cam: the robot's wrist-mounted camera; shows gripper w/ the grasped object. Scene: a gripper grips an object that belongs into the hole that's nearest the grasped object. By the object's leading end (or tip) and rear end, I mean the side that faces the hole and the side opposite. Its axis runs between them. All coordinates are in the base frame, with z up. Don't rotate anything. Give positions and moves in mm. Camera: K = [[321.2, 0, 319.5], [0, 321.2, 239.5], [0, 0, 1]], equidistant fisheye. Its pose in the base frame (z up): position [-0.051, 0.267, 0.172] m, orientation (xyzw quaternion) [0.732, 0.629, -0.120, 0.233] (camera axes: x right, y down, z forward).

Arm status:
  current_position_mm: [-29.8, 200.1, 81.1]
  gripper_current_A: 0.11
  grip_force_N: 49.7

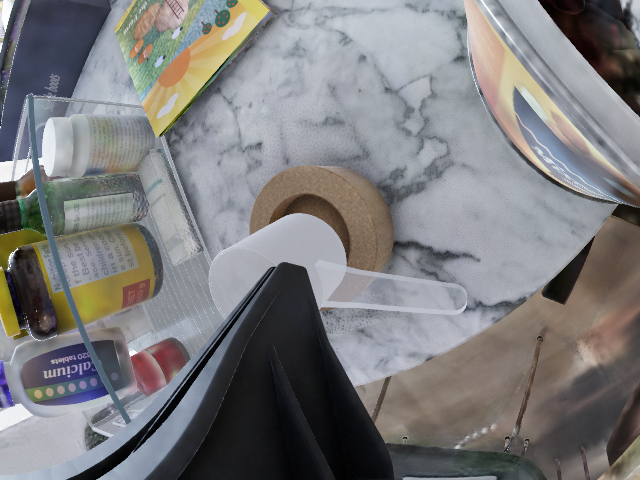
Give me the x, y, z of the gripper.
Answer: [-29.8, 200.1, 81.1]
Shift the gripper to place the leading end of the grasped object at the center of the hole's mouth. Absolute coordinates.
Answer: [-35.7, 197.1, 75.7]
